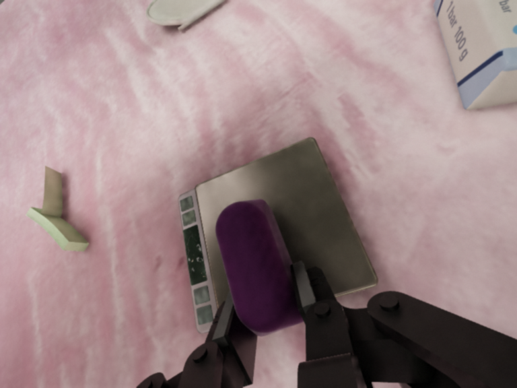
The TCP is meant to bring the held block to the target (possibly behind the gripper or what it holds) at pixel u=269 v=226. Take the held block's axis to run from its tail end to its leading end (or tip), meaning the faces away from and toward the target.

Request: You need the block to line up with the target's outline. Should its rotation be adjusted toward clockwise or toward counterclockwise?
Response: It should be adjusted toward clockwise.

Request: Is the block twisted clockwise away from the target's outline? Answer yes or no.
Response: No

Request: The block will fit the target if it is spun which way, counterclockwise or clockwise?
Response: clockwise

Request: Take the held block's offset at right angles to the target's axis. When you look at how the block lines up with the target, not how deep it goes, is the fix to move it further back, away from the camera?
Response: Yes

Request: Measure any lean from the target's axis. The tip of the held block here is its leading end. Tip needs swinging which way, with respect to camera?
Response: Toward the camera.

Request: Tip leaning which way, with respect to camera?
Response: Away from the camera.

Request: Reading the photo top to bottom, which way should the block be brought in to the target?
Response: Toward the top

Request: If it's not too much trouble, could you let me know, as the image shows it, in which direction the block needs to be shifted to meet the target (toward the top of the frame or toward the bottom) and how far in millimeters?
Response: Toward the top of the frame, 21 mm
